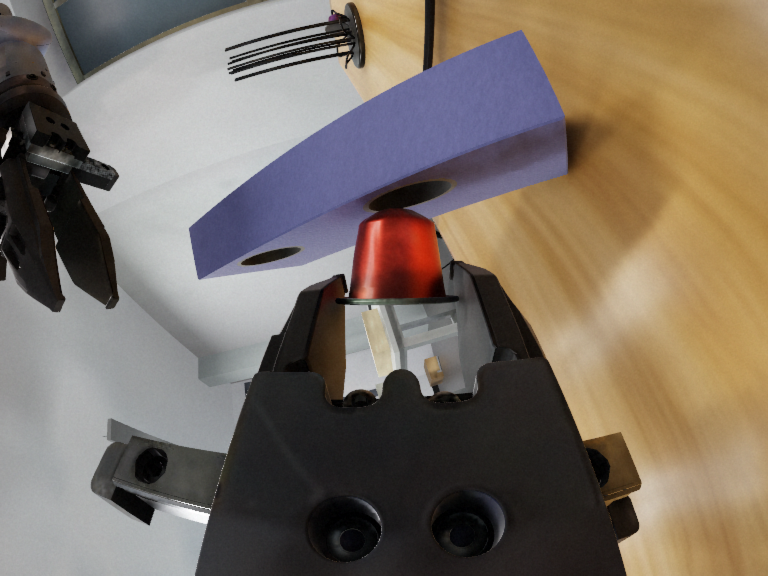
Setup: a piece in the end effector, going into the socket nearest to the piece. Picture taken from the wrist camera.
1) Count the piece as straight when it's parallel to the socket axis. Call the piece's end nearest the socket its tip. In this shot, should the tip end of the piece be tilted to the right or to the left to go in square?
It should be tilted to the left.

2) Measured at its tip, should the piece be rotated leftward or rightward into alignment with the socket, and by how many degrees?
Leftward, 13.8°

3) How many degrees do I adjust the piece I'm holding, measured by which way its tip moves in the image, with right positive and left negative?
-13.8°

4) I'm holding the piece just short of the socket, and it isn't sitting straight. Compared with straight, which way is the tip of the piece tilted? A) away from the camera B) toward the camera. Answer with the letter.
A

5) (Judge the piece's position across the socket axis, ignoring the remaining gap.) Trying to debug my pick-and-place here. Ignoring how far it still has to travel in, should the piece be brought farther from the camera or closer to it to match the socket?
Farther

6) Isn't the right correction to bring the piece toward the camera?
No

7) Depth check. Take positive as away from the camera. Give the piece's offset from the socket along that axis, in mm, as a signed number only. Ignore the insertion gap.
-4.6

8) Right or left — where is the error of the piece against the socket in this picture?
Left
